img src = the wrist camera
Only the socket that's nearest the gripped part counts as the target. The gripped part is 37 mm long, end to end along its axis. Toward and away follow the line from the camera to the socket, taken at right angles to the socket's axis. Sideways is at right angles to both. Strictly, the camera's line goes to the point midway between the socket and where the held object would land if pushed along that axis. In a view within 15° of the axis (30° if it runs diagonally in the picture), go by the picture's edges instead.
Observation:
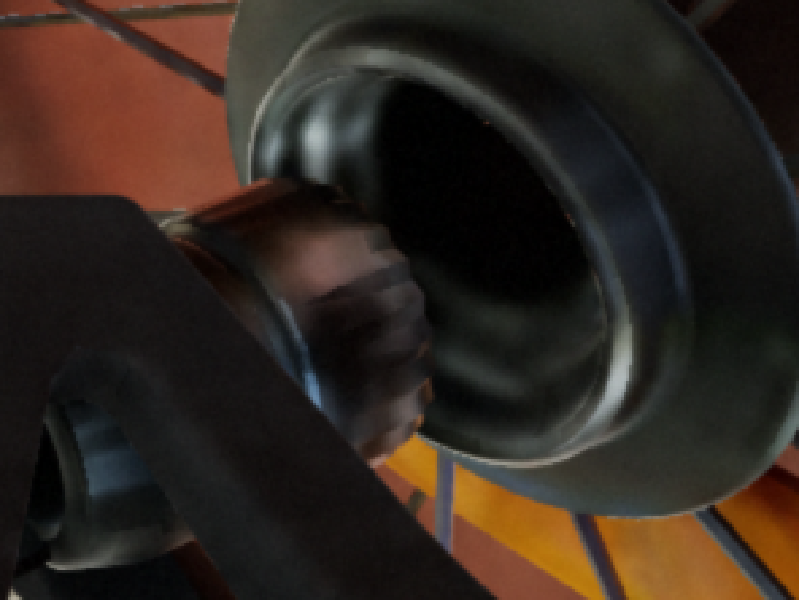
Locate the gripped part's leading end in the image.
(344, 307)

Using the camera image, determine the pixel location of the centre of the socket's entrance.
(415, 265)

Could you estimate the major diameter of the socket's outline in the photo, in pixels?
427

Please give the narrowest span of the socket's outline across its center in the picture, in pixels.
267

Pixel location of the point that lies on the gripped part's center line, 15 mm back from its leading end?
(197, 372)

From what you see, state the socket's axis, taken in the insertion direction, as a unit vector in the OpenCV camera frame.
[0.69, -0.37, 0.62]

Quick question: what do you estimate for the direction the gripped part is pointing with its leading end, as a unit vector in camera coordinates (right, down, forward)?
[0.80, -0.21, 0.56]

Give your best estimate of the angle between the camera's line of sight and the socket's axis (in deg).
50

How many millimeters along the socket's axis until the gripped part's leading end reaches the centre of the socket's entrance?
6.1 mm

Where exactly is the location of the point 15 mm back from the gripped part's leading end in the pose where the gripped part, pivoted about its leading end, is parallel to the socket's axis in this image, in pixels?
(219, 406)

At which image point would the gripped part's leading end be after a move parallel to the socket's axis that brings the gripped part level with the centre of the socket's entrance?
(389, 271)

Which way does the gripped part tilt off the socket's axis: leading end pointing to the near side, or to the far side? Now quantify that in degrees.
0°

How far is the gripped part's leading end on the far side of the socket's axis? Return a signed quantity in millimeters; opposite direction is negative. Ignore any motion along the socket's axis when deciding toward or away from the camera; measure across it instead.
3.1

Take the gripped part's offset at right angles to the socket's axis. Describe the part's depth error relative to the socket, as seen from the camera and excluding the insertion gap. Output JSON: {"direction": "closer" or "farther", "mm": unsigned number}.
{"direction": "farther", "mm": 3.1}

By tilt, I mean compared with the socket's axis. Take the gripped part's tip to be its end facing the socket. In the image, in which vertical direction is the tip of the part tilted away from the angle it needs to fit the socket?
Down

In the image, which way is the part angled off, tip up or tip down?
Tip down
